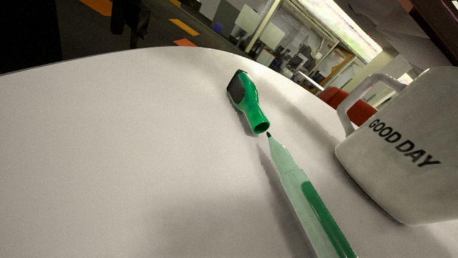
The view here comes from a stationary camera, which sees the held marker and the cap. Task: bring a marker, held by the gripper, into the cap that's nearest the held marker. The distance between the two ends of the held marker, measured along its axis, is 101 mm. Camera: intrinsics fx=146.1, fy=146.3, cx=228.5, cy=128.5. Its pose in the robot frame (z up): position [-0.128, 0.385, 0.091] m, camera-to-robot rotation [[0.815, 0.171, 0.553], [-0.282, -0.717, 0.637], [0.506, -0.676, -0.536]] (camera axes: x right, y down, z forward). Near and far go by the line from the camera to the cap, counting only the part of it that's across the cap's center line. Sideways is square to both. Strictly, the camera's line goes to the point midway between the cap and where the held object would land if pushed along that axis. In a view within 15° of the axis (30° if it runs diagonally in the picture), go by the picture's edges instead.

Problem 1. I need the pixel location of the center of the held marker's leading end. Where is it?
(266, 130)
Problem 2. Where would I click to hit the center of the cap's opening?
(261, 127)
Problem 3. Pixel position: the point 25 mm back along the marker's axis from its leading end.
(291, 175)
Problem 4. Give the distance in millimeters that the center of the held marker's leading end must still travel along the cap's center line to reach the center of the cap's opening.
4 mm
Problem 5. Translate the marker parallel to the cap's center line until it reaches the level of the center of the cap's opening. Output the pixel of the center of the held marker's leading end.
(263, 125)
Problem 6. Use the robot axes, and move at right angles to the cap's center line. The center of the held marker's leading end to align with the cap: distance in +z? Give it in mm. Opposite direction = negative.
-2
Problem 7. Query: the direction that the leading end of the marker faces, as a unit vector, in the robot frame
[0.02, 1.00, 0.03]
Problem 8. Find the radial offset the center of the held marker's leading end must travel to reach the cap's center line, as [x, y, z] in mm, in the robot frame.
[0.1, 0.1, -1.9]
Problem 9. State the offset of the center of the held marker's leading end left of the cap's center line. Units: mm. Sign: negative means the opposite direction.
-2
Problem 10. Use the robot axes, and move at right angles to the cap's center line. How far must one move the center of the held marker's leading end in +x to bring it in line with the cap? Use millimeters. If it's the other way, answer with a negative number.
0
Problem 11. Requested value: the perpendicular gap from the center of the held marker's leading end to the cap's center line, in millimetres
2
